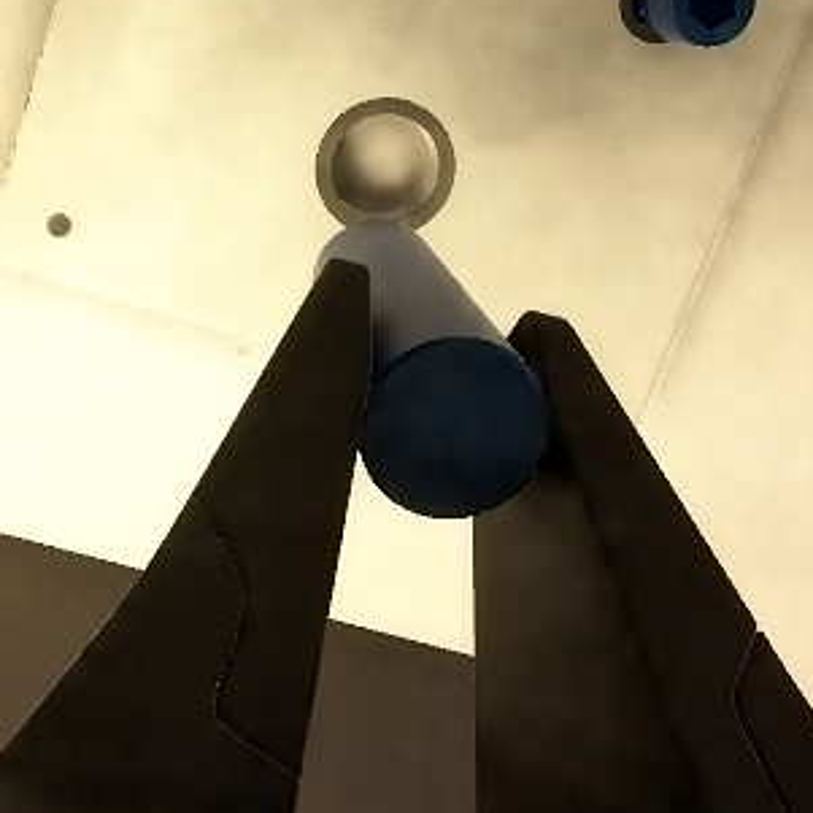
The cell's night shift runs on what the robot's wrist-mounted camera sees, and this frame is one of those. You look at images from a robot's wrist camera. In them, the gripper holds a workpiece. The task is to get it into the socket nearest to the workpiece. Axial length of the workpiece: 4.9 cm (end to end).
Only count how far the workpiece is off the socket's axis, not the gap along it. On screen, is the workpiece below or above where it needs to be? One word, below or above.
below

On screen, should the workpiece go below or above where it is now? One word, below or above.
above

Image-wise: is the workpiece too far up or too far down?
Too far down

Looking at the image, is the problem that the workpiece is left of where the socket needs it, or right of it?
It's left of it.

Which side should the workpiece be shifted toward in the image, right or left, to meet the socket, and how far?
Right, 7 mm
